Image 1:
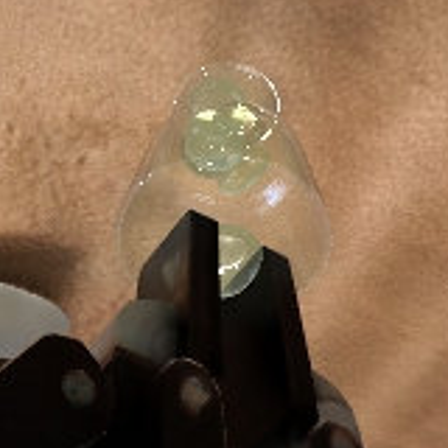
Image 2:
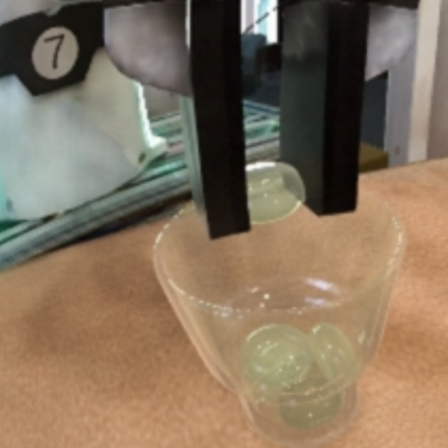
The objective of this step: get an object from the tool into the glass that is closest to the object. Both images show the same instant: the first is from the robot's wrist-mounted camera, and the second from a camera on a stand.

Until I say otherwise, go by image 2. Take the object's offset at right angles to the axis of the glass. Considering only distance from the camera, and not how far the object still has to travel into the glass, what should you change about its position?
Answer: Move it closer to the camera
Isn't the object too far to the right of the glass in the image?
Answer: No
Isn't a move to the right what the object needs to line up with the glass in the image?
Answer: Yes
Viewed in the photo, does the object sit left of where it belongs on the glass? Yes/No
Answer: Yes
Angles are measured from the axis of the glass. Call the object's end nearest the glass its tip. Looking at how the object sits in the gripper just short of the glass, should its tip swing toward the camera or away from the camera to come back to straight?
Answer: Its tip should swing 4° away from the camera.
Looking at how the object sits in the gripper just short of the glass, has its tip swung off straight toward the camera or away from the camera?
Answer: Its tip has swung 4° toward the camera.
